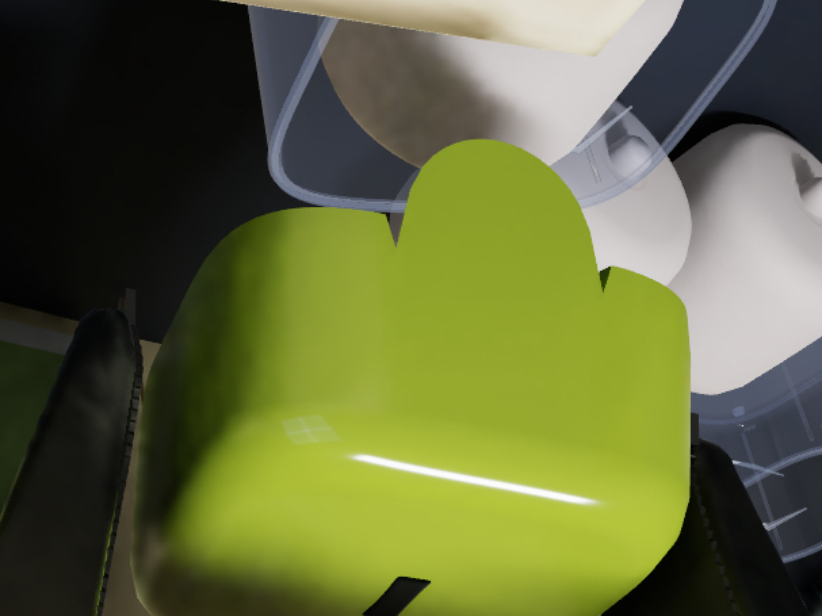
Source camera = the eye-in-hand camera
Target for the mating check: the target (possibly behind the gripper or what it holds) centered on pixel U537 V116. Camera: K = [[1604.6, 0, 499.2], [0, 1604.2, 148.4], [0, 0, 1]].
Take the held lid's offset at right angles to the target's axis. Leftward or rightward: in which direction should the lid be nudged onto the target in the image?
Rightward
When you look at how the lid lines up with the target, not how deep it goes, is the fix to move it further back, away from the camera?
Yes
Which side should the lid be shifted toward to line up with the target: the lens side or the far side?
the far side
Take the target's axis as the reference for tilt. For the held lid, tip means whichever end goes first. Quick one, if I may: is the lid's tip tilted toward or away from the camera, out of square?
Away
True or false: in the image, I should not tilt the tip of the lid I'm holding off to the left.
False
